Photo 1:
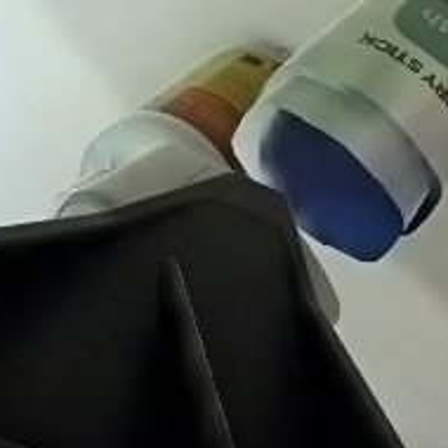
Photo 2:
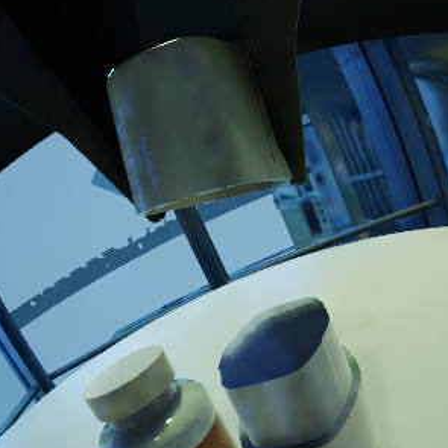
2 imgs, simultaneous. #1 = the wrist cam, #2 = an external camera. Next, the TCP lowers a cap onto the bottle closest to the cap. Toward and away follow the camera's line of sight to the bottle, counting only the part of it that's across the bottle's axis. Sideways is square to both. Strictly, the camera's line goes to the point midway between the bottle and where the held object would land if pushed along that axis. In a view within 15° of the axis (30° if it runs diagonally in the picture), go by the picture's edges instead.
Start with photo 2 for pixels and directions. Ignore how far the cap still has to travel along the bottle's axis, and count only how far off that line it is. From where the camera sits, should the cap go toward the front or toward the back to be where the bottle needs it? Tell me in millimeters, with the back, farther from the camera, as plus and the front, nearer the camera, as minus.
-3 mm
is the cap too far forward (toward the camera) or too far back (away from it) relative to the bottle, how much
too far back, 3 mm
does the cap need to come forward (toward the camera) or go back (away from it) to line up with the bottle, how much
forward, 3 mm
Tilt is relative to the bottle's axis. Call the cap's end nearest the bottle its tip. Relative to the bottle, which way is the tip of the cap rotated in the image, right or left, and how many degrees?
Left, 10 degrees
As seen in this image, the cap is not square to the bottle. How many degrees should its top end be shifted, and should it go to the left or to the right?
10 degrees, to the left
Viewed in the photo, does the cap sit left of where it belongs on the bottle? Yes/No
No
